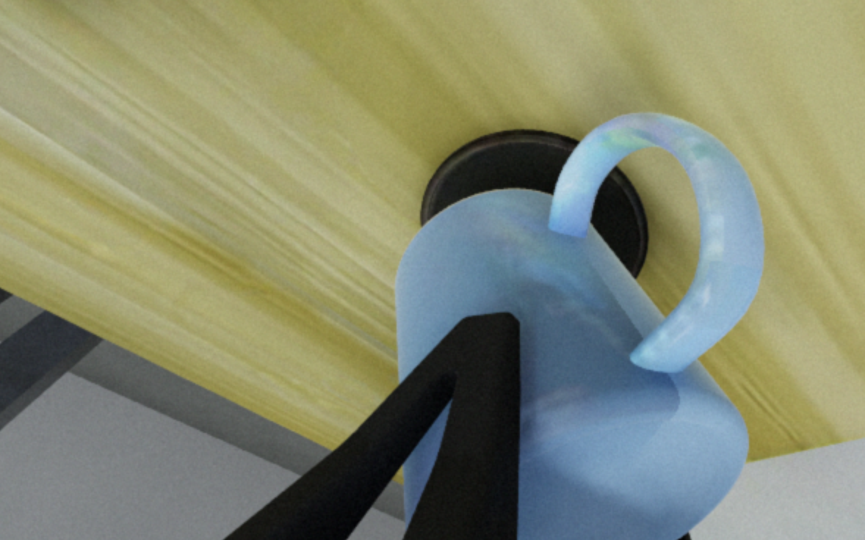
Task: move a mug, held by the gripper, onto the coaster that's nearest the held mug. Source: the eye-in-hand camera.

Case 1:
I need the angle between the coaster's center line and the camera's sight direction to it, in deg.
38°

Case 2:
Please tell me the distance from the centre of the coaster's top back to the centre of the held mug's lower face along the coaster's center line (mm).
45.7 mm

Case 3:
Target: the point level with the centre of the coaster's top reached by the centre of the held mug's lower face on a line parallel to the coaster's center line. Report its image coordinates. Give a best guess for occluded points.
(524, 220)

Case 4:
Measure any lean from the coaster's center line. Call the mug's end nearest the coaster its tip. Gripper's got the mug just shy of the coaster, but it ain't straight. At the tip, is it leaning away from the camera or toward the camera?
Away

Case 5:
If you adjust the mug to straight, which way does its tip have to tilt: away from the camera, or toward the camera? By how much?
Toward the camera, 12 degrees

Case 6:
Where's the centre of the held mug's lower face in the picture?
(505, 286)

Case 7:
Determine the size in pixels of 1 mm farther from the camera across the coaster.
1.6

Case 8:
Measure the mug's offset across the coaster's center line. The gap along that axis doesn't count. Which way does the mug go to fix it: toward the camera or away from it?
Away from the camera, 13.1 mm.

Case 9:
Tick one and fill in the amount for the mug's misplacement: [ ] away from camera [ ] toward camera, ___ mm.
Toward camera, 13.1 mm

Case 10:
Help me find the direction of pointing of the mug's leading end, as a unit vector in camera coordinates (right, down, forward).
[-0.28, -0.58, 0.77]

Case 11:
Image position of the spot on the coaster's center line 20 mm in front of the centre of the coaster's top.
(524, 271)

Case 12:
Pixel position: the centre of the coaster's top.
(531, 245)

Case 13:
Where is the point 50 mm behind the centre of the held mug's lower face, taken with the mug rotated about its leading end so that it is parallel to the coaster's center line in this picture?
(473, 397)

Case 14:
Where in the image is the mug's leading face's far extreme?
(492, 362)
